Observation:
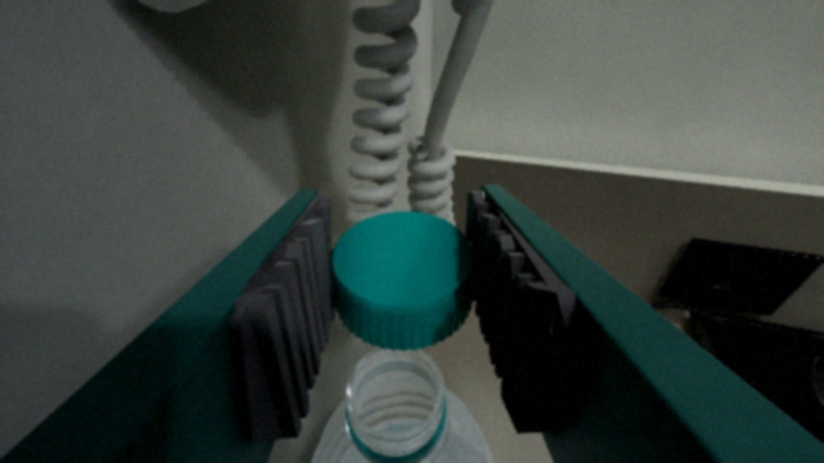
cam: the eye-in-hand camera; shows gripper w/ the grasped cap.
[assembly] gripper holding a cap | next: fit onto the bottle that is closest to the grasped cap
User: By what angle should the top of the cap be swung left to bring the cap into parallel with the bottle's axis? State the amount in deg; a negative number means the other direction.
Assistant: 0

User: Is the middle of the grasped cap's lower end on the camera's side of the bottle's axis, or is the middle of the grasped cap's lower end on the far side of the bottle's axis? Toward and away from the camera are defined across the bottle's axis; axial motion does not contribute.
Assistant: Far side

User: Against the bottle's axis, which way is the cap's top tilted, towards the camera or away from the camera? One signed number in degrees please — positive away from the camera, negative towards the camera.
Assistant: -1

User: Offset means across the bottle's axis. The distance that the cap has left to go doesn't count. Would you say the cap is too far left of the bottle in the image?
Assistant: No

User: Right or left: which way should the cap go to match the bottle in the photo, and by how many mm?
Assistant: Left, 3.8 mm

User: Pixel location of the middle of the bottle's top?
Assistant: (394, 385)

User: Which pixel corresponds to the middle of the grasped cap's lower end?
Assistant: (404, 289)

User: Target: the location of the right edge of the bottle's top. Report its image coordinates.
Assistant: (444, 381)

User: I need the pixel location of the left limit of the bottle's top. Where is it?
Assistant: (344, 390)

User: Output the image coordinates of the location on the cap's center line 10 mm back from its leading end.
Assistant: (403, 257)

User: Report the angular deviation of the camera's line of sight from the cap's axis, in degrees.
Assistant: 42 deg

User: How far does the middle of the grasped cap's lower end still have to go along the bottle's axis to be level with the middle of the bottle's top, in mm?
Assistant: 33.3 mm

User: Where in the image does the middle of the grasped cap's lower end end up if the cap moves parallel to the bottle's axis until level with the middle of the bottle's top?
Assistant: (407, 367)
